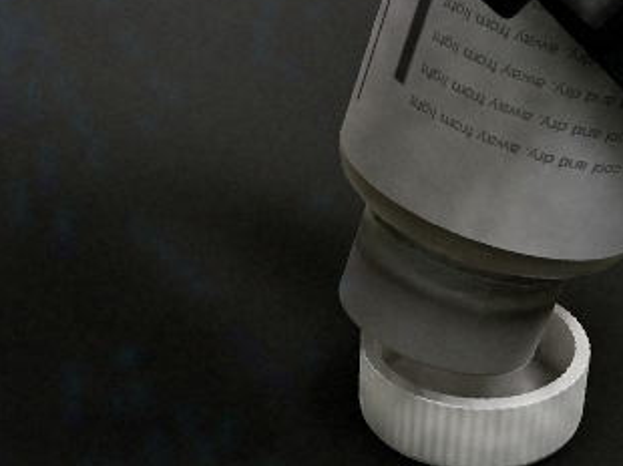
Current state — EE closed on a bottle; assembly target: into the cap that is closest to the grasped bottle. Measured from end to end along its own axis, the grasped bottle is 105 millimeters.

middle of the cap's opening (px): [474, 339]
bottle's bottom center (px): [437, 315]
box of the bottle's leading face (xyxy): [339, 260, 535, 376]
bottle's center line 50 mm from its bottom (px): [542, 42]
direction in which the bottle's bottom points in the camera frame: [-0.25, 0.81, 0.53]
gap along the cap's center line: 7.6 mm
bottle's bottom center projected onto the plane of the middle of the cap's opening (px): [435, 352]
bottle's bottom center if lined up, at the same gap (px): [477, 302]
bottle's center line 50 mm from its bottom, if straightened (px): [453, 36]
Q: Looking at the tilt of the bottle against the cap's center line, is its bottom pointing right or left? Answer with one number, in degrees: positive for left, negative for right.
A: 16
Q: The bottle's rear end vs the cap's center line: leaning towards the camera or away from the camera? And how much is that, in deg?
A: away, 5°
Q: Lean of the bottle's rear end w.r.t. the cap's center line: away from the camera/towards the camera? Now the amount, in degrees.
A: away, 5°
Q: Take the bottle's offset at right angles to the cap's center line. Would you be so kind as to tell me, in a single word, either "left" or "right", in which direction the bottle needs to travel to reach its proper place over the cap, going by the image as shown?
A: right
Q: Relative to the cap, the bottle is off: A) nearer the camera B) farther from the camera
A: A
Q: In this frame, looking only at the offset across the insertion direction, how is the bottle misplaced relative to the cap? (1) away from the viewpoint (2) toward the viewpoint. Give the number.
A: 2
